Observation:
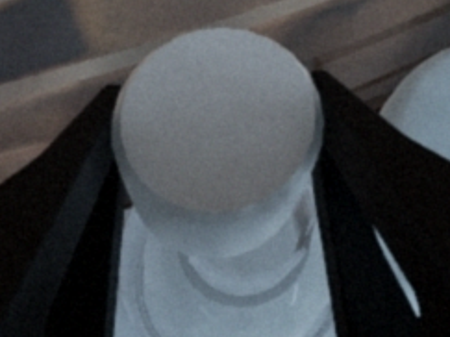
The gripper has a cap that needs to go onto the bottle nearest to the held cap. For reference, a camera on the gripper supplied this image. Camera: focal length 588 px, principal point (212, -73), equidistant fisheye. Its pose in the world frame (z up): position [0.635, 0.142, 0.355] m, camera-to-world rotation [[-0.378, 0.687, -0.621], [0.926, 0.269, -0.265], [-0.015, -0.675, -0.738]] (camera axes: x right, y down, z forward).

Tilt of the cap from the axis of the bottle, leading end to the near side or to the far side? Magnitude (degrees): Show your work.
If it were straight, the cap would be seen about 19° from end-on
It's seen about 18° from end-on
Its back end leans 19 - 18 = 1° to the near side, so its leading end points to the far side
=> 1 deg to the far side
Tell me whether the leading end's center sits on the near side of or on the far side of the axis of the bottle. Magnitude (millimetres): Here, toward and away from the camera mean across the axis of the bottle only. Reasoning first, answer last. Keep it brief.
Leading end at (216, 171), bottle at (247, 216)
Gap along the axis ≈ 20.5 mm
Pushed straight on, it lands at (217, 197)
Its miss has a component of 16.9 px to the far side
Scale that way ≈ 3.95 px/mm
Offset = 16.9 / 3.95 = 4.3 mm
=> 4.3 mm to the far side
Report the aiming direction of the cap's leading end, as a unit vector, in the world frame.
[0.00, -0.02, -1.00]
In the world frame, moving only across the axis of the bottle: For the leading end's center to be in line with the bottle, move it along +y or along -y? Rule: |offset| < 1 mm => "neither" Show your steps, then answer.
Move right ≈ 7.3 mm, along [-0.32, 0.95, 0.00]
Move to the far side ≈ -4.3 mm, along [-0.95, -0.32, 0.00]
y: 7.3 × 0.95 + -4.3 × -0.32 = 8.3 mm
=> +y
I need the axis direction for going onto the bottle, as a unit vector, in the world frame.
[0.00, 0.00, -1.00]
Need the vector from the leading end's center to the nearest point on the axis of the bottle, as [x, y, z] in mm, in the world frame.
[1.7, 8.3, 0.0]
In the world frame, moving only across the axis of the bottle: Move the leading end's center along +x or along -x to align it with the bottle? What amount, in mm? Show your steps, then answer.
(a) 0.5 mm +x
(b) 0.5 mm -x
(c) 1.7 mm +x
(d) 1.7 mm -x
Move right ≈ 7.3 mm, along [-0.32, 0.95, 0.00]
Move to the far side ≈ -4.3 mm, along [-0.95, -0.32, 0.00]
x: 7.3 × -0.32 + -4.3 × -0.95 = 1.7 mm
=> c
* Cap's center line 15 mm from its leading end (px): (216, 146)
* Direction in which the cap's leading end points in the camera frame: [0.00, 0.67, 0.74]
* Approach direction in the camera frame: [0.01, 0.68, 0.74]
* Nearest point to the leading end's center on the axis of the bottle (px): (250, 191)
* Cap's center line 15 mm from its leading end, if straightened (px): (215, 145)
